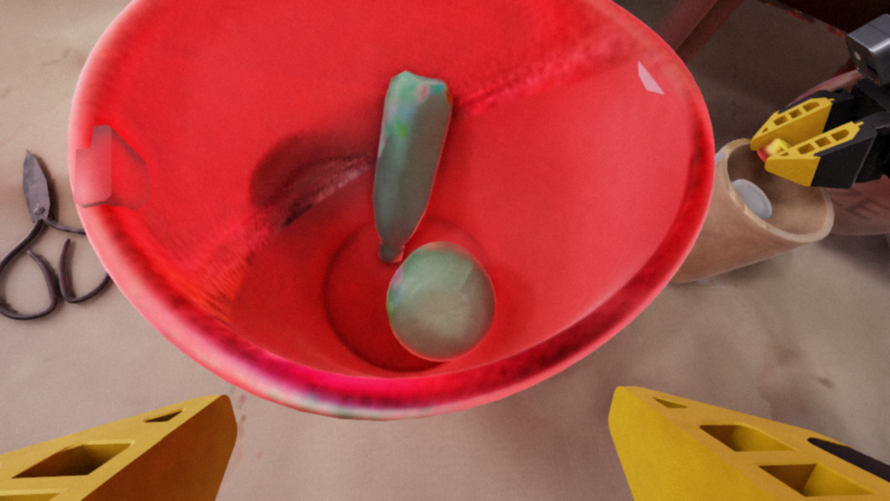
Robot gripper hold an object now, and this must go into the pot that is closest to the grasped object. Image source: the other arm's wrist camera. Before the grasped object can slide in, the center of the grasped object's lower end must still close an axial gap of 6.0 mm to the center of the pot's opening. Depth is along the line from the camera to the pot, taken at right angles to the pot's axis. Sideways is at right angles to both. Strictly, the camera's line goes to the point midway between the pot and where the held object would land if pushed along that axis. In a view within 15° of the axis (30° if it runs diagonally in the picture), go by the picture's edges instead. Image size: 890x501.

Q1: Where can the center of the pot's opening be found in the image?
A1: (777, 186)

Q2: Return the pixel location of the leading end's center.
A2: (769, 159)

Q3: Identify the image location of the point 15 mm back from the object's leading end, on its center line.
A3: (784, 149)

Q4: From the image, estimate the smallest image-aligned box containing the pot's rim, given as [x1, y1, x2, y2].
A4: [727, 143, 827, 234]

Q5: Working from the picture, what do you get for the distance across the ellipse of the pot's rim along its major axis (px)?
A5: 118 px

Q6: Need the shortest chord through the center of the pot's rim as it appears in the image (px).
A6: 66 px

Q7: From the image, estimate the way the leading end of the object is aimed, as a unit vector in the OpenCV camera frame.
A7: [-0.33, 0.50, 0.80]

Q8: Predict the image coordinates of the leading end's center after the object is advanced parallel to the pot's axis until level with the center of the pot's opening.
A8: (763, 163)

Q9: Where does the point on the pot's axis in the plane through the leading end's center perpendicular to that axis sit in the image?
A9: (783, 182)

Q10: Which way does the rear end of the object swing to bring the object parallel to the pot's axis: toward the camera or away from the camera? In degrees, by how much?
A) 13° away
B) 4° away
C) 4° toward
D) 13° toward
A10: D

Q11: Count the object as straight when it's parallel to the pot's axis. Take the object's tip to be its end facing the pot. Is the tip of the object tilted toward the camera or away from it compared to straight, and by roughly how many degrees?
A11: Toward the camera, 13°
